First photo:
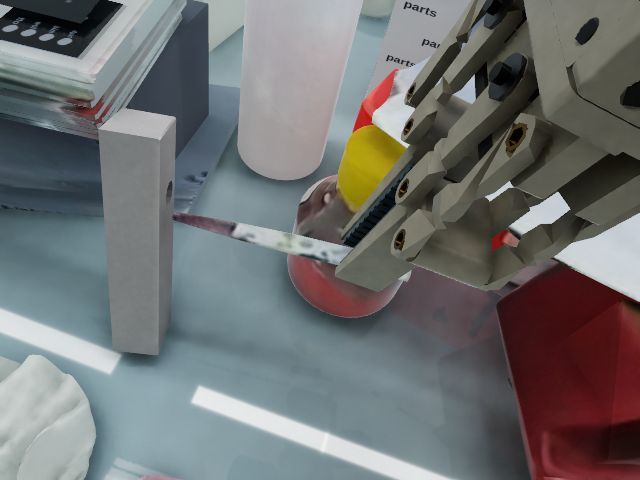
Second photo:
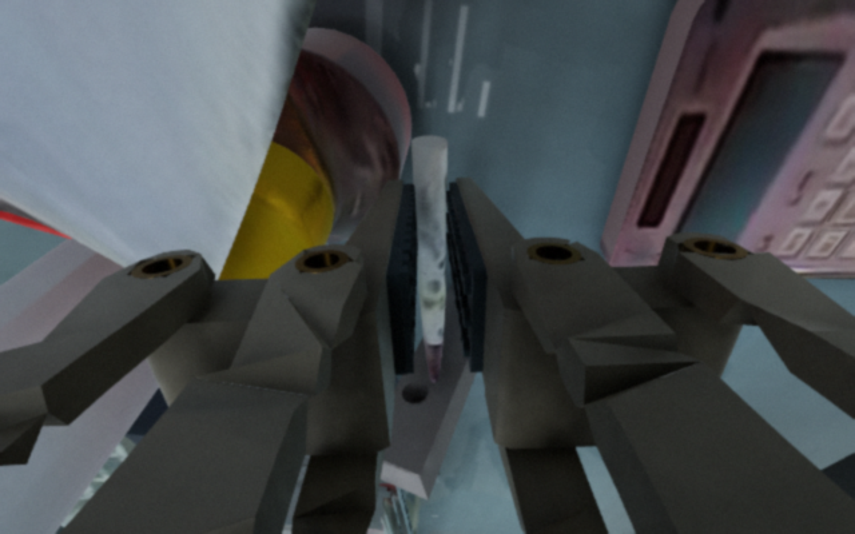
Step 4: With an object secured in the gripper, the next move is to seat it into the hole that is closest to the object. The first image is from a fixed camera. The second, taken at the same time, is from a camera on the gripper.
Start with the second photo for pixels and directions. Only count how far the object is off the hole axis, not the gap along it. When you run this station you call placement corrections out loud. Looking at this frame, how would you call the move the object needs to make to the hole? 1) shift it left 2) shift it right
1
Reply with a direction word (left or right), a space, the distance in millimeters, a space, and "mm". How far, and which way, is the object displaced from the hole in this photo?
right 9.2 mm
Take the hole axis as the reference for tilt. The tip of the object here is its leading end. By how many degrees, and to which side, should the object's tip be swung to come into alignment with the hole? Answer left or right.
6 degrees, right
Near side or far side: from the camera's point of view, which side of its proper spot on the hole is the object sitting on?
Far side
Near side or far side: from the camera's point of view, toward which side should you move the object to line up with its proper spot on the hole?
Near side
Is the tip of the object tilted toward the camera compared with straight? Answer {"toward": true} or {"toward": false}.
{"toward": false}
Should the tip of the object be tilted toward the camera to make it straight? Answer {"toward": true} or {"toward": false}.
{"toward": true}
